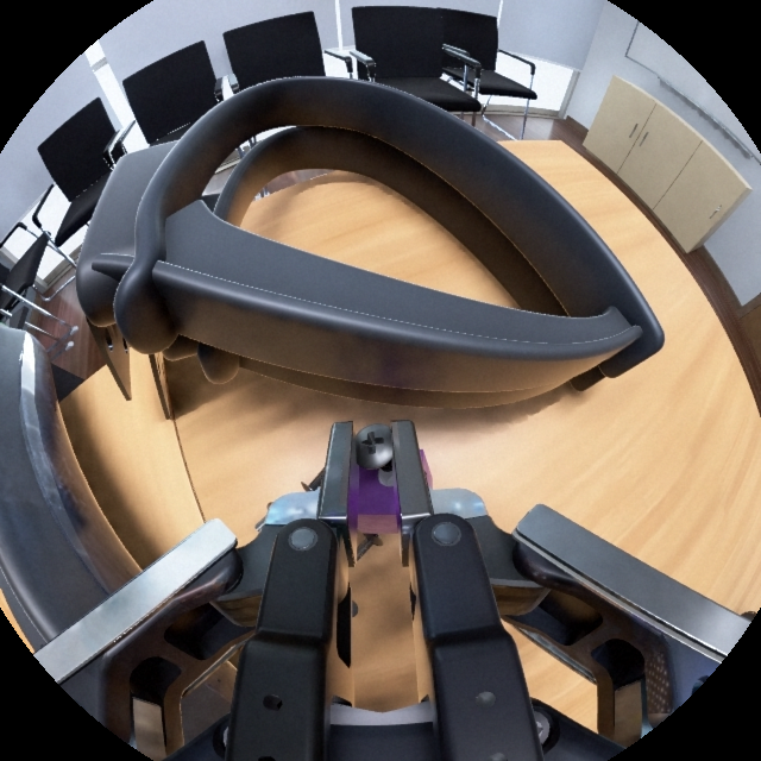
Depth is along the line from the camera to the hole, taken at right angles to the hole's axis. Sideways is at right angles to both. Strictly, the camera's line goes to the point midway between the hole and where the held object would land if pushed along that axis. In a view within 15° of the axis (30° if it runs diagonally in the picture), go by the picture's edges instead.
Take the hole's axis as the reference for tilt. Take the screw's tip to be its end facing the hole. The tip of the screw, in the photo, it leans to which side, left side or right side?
right
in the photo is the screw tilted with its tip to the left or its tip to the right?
right
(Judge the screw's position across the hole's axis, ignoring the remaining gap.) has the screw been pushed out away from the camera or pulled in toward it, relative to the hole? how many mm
pulled in toward the camera, 7 mm
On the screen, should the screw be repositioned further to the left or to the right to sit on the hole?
It should be repositioned further to the left.
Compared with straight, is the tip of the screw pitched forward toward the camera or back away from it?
The tip is pitched back away from the camera.
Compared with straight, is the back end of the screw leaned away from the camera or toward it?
Toward the camera
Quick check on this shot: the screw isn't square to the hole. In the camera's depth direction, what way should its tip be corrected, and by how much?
Toward the camera, 5°
